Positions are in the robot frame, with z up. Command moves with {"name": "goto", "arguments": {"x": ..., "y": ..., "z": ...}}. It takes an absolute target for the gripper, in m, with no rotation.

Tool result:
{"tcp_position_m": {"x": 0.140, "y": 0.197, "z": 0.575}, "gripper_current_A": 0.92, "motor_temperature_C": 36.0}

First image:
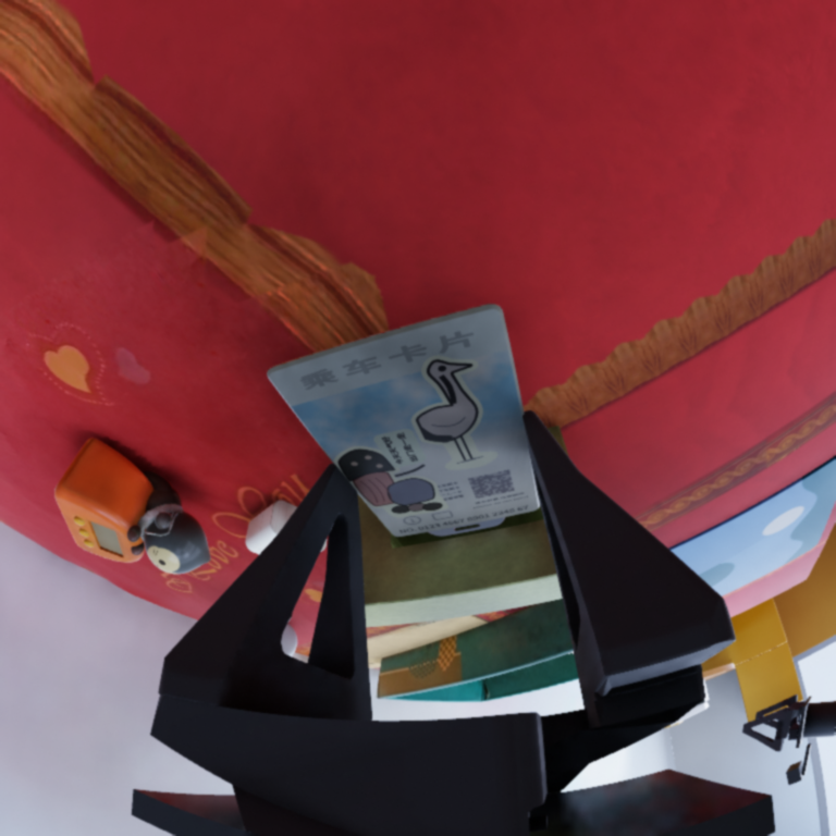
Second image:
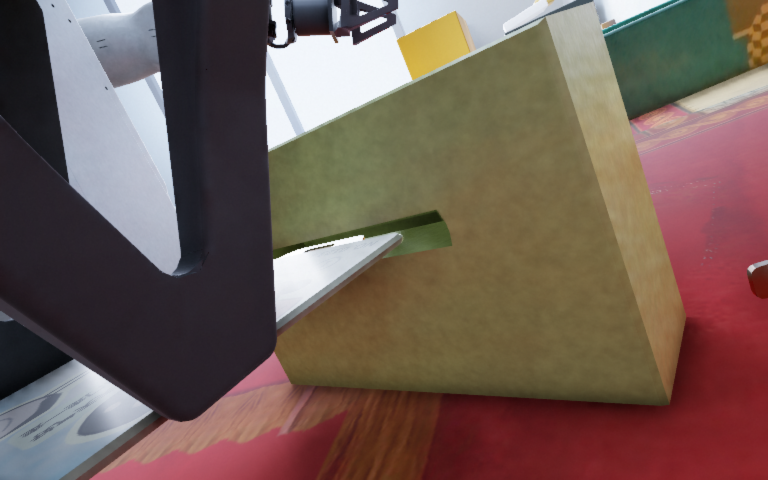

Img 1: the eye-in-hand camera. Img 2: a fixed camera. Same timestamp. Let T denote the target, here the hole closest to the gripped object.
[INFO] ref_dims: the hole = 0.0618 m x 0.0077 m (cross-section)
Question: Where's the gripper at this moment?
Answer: {"x": 0.140, "y": 0.197, "z": 0.575}
